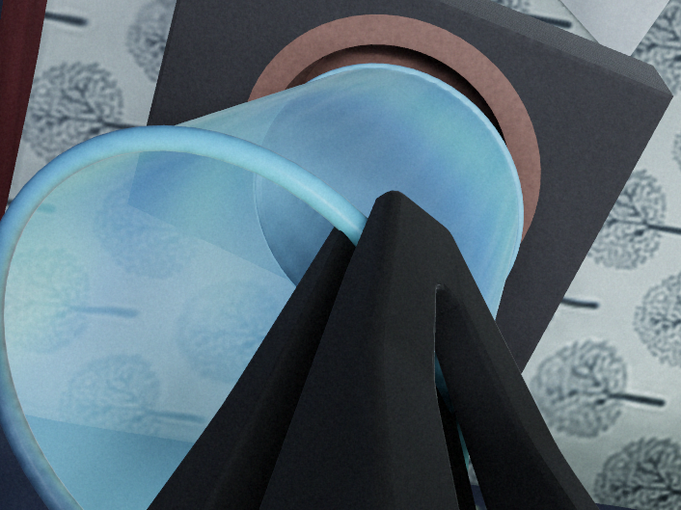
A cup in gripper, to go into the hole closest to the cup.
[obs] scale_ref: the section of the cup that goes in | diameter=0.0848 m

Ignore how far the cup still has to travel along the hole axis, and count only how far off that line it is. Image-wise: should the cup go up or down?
Down
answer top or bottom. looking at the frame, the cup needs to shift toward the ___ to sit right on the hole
bottom
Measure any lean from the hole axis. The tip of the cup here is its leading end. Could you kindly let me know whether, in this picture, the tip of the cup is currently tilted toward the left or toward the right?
The tip is tilted toward the right.
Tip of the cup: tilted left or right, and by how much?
Right by 4°
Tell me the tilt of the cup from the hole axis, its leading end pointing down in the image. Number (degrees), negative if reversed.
5
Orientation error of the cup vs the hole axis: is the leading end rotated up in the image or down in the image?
Down
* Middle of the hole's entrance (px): (382, 168)
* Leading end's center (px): (381, 202)
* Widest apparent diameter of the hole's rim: 252 px
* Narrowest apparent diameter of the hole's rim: 227 px
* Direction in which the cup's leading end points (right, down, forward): [0.31, -0.19, 0.93]
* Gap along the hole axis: 30 mm
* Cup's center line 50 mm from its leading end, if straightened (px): (328, 292)
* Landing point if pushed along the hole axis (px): (402, 166)
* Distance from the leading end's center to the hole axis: 7 mm
